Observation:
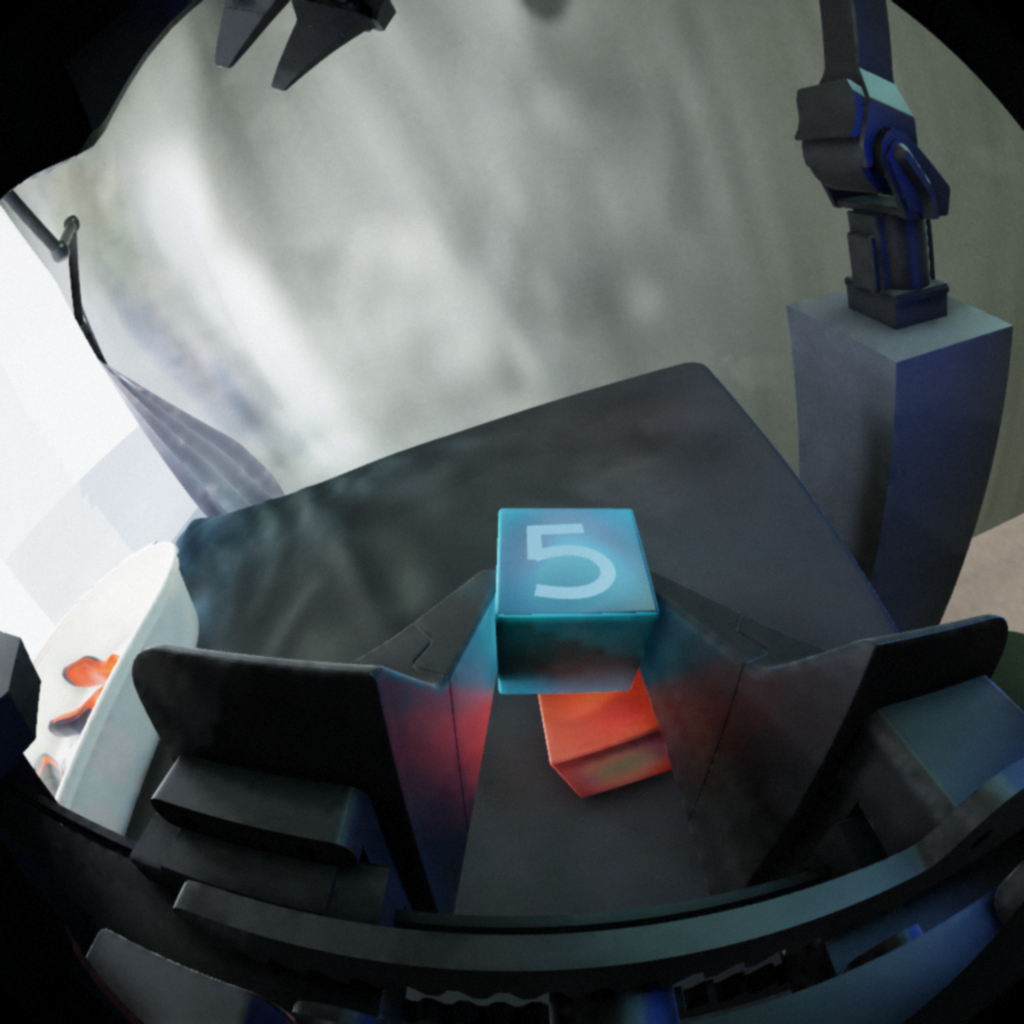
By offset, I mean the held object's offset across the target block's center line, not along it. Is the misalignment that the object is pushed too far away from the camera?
Yes
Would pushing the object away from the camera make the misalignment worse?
Yes
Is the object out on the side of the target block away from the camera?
Yes
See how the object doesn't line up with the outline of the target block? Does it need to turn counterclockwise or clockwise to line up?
counterclockwise
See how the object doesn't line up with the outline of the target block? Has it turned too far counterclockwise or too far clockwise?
clockwise
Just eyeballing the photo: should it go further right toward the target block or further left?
It should go further right.
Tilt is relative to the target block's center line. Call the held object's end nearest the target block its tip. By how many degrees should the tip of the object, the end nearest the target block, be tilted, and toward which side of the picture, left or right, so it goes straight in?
19° to the right
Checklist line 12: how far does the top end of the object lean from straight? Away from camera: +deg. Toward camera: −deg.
-10°
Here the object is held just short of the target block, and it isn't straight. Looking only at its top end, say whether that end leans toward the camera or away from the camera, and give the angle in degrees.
Toward the camera, 10°
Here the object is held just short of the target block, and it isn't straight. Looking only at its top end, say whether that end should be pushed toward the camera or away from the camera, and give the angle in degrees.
Away from the camera, 10°
